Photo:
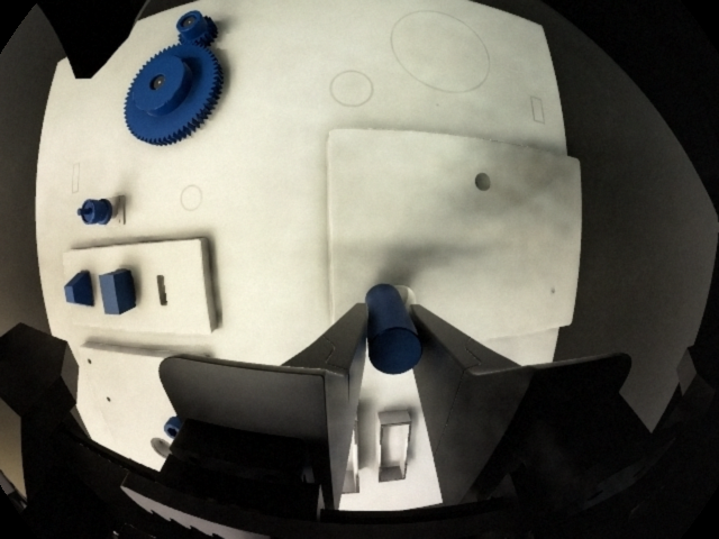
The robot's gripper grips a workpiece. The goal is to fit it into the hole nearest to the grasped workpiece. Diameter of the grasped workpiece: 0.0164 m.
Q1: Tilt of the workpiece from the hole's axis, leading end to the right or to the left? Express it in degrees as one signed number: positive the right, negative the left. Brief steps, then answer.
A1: Leading end at [382, 300]
30 mm back along its center line: [389, 327]
If it were straight, that would be at [397, 322]
The difference has a component of 7.2 px to the left
At about 2.74 px/mm, that's 7.2 / 2.74 = 2.6 mm
Its tail end leans asin(2.6 / 30) = 5° that way, so its leading end points to the right
So: +5

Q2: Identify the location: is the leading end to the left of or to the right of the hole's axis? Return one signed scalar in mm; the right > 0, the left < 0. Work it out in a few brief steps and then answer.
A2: Leading end at [382, 300], hole at [398, 302]
Gap along the axis ≈ 3.2 mm
Pushed straight in, it lands at [381, 298]
Its miss has a component of 16.9 px to the left
Scale that way ≈ 2.09 px/mm
Offset = 16.9 / 2.09 = 8.1 mm
So: -8.1

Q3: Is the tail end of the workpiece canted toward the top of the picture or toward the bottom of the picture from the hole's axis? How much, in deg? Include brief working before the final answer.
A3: Leading end at [382, 300]
30 mm back along its center line: [389, 327]
If it were straight, that would be at [397, 322]
The difference has a component of 4.3 px toward the bottom of the picture
At about 2.62 px/mm, that's 4.3 / 2.62 = 1.6 mm
Its tail end leans asin(1.6 / 30) = 3° that way, so its leading end points toward the top of the picture
So: 3° down

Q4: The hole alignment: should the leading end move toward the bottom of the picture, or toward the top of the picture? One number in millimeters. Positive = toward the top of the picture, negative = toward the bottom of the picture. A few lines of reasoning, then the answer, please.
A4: Leading end at [382, 300], hole at [398, 302]
Gap along the axis ≈ 3.2 mm
Pushed straight in, it lands at [381, 298]
Its miss has a component of 4.4 px toward the top of the picture
Scale that way ≈ 2.05 px/mm
Offset = 4.4 / 2.05 = 2.1 mm
So: -2.1
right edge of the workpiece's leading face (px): [400, 300]
